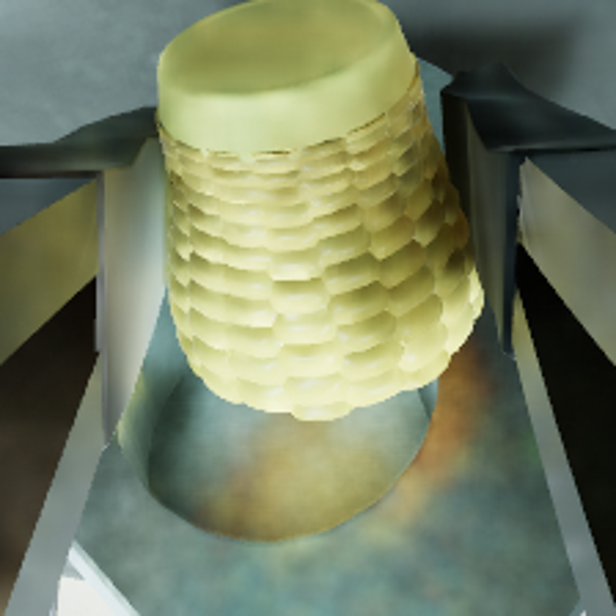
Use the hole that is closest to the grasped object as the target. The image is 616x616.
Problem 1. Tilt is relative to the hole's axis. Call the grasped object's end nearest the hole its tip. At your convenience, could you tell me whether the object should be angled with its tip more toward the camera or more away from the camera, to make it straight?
Away
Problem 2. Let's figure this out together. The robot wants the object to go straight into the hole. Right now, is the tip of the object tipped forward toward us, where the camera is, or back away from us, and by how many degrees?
Forward toward us, 17 degrees.
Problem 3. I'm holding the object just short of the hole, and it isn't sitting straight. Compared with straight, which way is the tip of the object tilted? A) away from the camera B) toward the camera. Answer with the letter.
B
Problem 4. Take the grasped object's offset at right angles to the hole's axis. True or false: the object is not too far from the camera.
False
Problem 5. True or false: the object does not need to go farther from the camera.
True
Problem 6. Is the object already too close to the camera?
No
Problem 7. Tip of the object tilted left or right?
Right
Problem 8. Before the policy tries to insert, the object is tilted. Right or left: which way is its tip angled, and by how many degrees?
Right, 5 degrees
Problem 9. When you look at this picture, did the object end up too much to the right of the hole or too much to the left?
right
